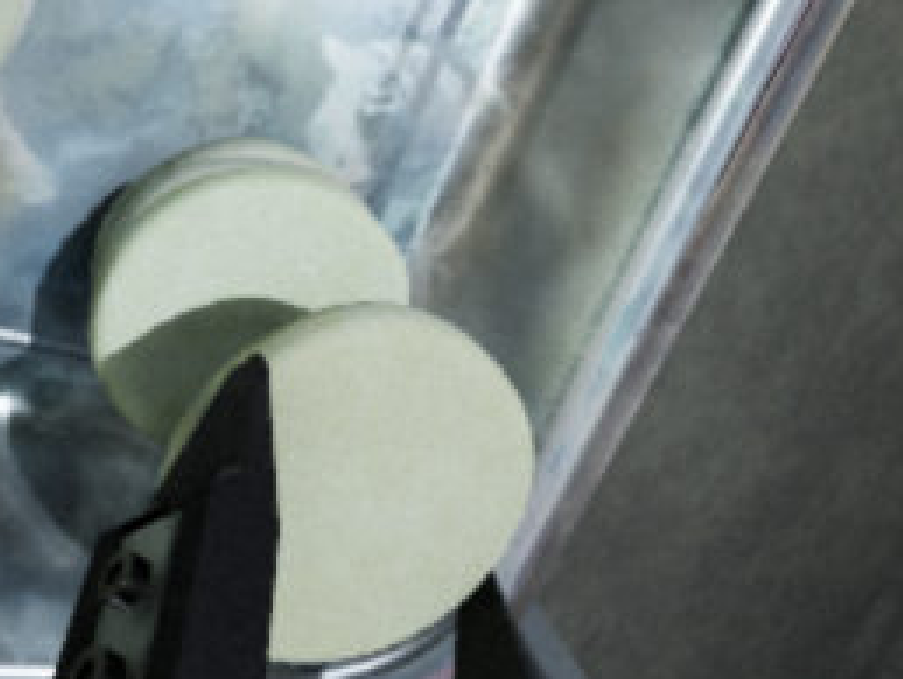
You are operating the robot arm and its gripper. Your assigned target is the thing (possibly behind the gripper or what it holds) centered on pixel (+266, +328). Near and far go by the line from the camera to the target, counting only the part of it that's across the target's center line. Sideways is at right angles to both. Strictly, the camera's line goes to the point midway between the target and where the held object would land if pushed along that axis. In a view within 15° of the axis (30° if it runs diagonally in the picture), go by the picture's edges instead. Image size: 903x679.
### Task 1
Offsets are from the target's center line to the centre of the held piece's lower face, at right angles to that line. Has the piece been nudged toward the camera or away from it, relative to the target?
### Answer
Away from it

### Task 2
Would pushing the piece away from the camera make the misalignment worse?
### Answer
Yes

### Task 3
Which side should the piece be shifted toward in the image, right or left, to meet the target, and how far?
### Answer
Left, 1.8 mm

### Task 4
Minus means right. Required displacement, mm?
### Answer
1.8 mm

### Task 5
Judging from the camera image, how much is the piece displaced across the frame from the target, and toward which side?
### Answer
1.8 mm toward the right
